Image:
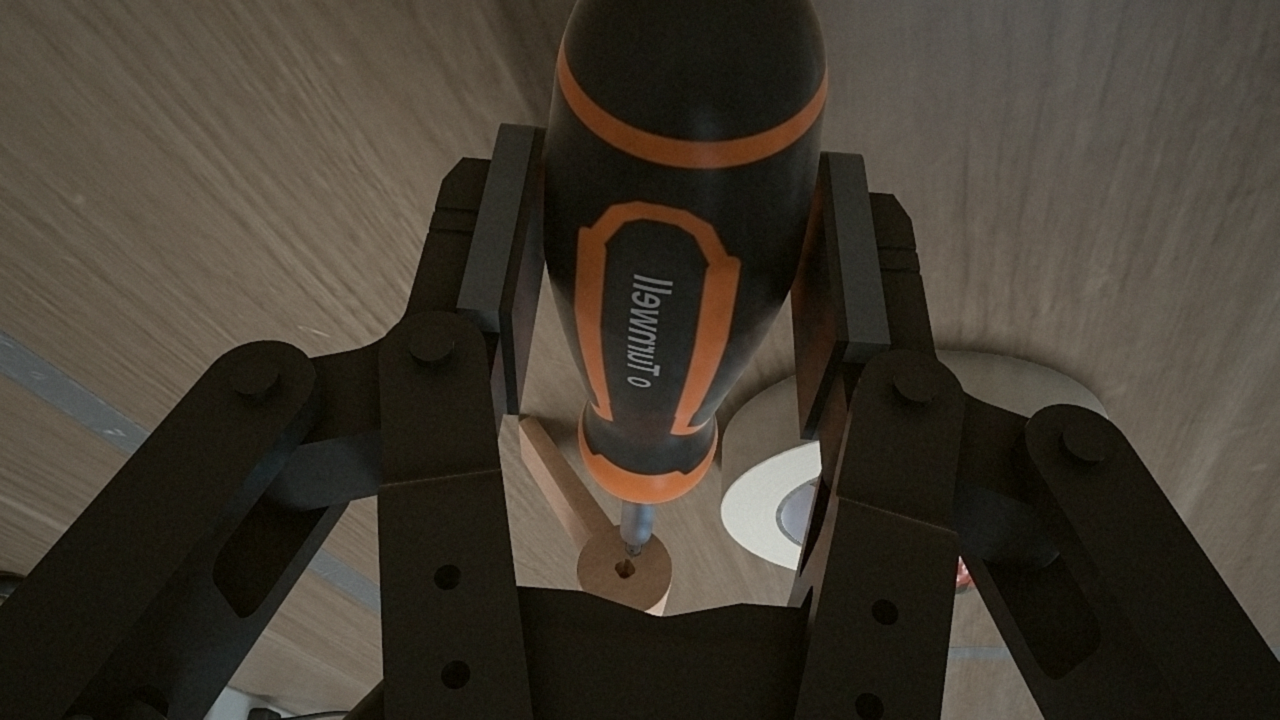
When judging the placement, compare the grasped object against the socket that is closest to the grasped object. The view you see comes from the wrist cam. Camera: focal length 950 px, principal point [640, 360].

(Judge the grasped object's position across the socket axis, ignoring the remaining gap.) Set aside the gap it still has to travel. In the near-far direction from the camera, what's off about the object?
It's too far from the camera.

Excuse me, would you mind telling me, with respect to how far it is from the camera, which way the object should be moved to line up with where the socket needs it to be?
Nearer the camera

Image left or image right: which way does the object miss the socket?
Image right

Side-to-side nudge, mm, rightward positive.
-2 mm
